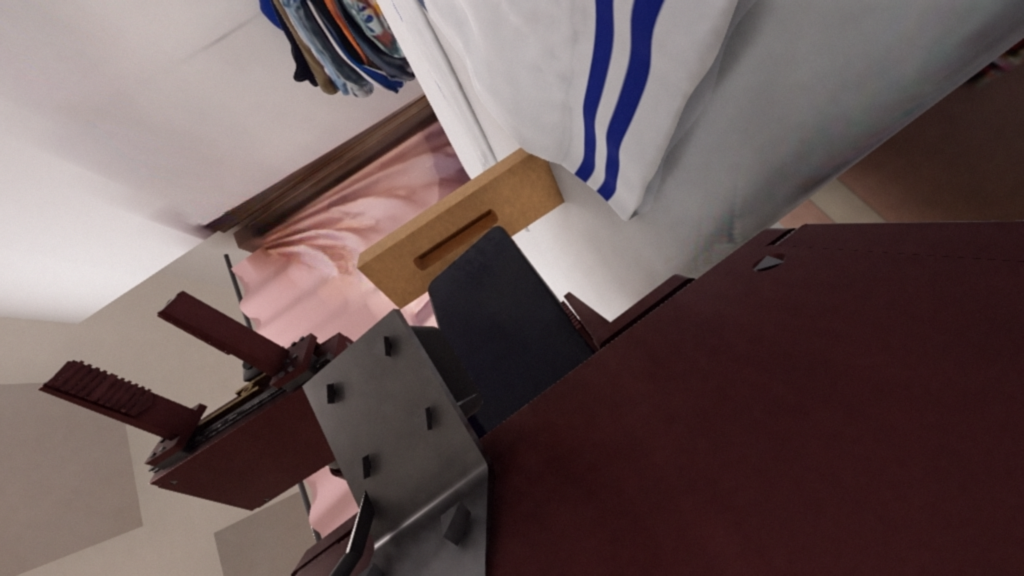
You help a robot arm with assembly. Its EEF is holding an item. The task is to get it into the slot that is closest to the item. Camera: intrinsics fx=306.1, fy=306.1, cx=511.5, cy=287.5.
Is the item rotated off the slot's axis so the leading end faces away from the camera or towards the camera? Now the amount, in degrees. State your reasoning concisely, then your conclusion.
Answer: If it were straight, the item would be seen about 27° from end-on
It's seen about 36° from end-on
Its rear end leans 36 - 27 = 9° away from the camera, so its leading end points towards the camera
So: Towards, 9°
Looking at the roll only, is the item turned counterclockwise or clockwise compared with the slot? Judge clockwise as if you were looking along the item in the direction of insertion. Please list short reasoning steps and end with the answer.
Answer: Across its leading end, its midline runs from [431, 284] to [496, 227]
Matched to the slot, that would run from [426, 280] to [500, 232]
So it's rolled about 10° counterclockwise
So: Counterclockwise
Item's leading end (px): [463, 256]
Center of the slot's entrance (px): [456, 240]
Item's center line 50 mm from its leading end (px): [483, 298]
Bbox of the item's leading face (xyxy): [428, 224, 499, 286]
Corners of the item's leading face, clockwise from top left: [428, 282], [494, 224], [499, 230], [434, 286]
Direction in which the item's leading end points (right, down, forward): [-0.37, -0.60, 0.71]
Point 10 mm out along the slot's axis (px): [458, 244]
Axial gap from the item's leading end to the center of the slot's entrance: 32.9 mm
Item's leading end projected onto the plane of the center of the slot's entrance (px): [456, 240]
